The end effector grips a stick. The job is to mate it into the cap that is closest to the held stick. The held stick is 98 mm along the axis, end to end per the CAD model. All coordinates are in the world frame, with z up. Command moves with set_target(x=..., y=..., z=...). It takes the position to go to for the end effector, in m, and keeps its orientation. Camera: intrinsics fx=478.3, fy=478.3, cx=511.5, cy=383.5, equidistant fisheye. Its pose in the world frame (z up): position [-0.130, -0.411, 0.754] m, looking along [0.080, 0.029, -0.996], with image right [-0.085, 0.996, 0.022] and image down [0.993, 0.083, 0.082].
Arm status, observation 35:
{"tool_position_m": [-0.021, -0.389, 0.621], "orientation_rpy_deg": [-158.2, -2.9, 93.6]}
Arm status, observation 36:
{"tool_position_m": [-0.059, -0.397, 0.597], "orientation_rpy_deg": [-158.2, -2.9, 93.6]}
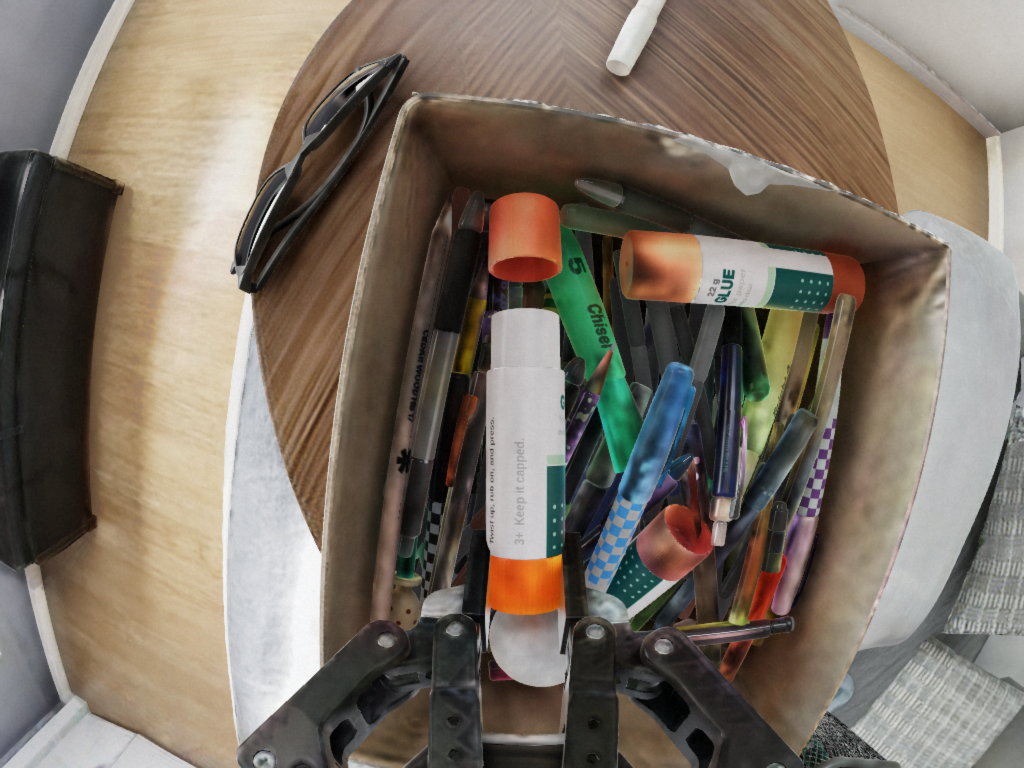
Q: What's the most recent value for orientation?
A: [-158.2, -2.9, 93.6]
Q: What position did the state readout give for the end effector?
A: [-0.059, -0.397, 0.597]
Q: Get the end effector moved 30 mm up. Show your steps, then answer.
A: Now at [-0.059, -0.397, 0.597]
Move by [0.000, 0.000, 0.030]
x: -0.059 + 0.000 = -0.059
y: -0.397 + 0.000 = -0.397
z: 0.597 + 0.030 = 0.627
=> set_target(x=-0.059, y=-0.397, z=0.627)
